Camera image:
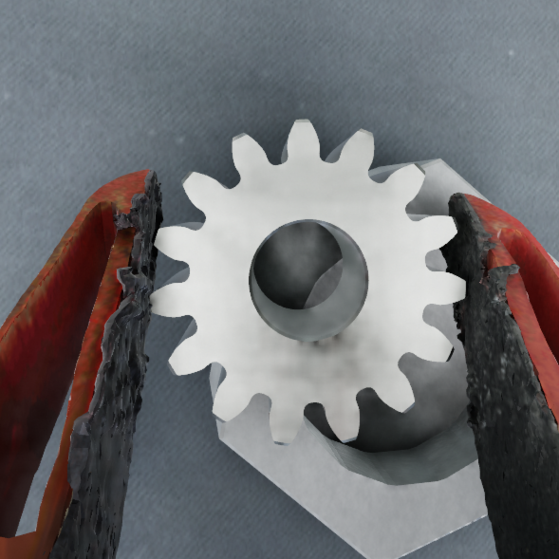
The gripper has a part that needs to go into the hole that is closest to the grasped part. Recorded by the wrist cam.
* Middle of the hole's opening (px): [411, 357]
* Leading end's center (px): [298, 263]
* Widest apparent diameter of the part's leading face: 254 px
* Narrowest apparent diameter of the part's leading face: 249 px
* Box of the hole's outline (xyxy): [290, 233, 525, 483]
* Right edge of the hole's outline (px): [526, 353]
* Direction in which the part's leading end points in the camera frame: [-0.04, 0.10, 0.99]
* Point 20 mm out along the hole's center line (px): [456, 389]
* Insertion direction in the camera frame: [-0.16, 0.08, 0.98]
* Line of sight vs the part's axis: 6°
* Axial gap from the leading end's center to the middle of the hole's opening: 4 mm
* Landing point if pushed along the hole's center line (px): [293, 261]
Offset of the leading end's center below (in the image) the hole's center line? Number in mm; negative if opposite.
-17
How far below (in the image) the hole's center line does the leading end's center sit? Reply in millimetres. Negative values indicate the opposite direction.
-17
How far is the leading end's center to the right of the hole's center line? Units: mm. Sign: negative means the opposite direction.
-21
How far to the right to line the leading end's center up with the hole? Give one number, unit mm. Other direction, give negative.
+21
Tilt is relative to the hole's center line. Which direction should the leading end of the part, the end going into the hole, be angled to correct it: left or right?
left
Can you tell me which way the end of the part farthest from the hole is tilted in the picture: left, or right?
Left
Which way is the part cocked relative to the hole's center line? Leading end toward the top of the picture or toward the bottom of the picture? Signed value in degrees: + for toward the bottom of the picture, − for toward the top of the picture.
+1
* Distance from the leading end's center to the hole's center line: 27 mm
